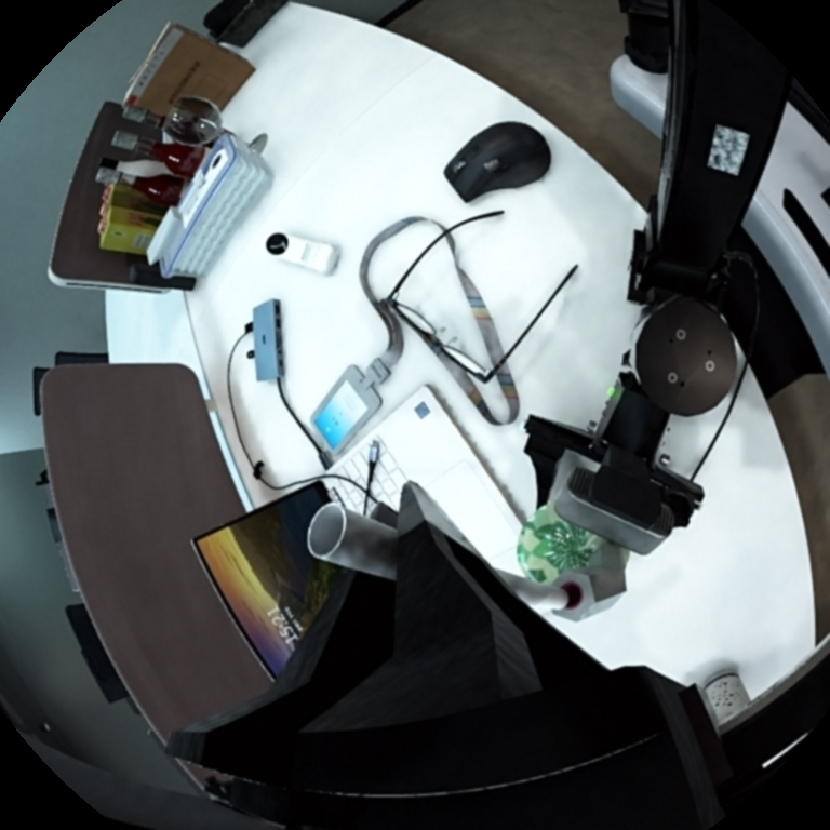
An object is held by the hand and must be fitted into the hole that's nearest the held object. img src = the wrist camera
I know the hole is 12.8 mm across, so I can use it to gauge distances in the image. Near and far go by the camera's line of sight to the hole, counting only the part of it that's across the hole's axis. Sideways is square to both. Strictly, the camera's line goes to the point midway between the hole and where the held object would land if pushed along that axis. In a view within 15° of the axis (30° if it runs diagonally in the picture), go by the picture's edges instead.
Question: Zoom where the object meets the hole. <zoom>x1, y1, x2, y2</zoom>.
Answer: <zoom>490, 530, 600, 640</zoom>
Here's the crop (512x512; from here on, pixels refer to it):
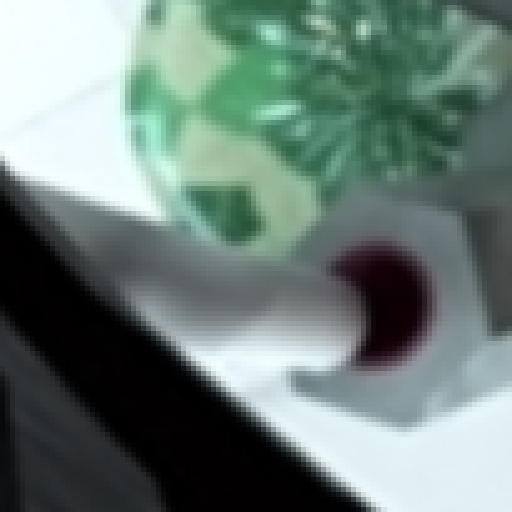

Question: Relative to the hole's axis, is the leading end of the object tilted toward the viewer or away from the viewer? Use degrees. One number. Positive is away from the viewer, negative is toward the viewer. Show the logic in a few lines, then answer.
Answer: Leading end at (321, 322)
50 mm back along its center line: (171, 291)
If it were straight, that would be at (68, 372)
The difference has a component of 103.6 px toward the viewer
At about 8.99 px/mm, that's 103.6 / 8.99 = 11.5 mm
Its rear end leans asin(11.5 / 50) = 13° that way, so its leading end points away from the viewer
So: +13

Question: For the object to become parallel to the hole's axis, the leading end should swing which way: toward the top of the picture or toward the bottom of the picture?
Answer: Up

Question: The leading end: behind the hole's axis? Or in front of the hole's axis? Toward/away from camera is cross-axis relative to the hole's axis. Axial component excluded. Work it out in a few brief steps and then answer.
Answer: Leading end at (321, 322), hole at (375, 307)
Gap along the axis ≈ 3.9 mm
Pushed straight in, it lands at (336, 319)
Its miss has a component of 40.1 px away from the viewer
Scale that way ≈ 7.55 px/mm
Offset = 40.1 / 7.55 = 5.3 mm
So: Behind

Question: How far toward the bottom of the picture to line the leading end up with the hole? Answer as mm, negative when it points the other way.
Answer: -0.3
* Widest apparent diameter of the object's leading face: 97 px
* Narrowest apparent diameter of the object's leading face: 88 px
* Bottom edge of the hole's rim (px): (384, 359)
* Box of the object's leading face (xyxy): [275, 276, 367, 369]
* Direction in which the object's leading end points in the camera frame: [0.61, 0.50, 0.62]
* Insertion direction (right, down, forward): [0.77, 0.30, 0.56]
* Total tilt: 15°
